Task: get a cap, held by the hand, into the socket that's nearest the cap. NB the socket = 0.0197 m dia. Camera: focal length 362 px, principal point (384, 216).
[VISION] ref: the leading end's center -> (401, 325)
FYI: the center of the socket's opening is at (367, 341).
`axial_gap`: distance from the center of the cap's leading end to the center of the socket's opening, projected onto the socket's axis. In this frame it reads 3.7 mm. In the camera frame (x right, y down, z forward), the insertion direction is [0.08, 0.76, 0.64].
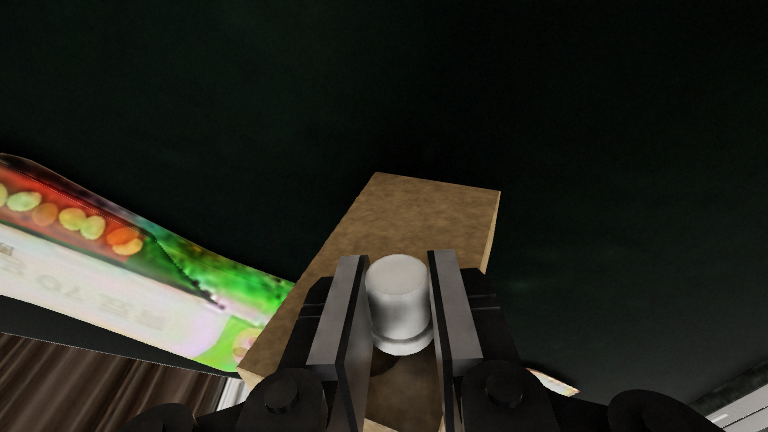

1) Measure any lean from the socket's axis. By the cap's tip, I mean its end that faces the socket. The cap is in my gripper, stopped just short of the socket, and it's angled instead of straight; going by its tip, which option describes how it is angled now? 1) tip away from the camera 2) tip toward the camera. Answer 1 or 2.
2
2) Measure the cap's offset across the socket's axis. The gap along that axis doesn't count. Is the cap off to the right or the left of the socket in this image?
The right
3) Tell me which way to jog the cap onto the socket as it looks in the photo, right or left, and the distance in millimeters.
Left, 9.5 millimeters
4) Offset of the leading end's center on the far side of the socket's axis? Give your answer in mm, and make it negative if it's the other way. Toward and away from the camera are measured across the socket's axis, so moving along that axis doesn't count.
0.9
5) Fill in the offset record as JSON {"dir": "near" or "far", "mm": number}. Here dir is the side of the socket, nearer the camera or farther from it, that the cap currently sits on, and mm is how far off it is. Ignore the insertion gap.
{"dir": "far", "mm": 0.9}
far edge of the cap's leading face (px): (396, 299)
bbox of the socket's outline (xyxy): [331, 310, 404, 377]
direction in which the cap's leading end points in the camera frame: [0.09, 0.81, 0.58]
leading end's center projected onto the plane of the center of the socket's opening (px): (402, 333)
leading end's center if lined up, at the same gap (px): (366, 333)
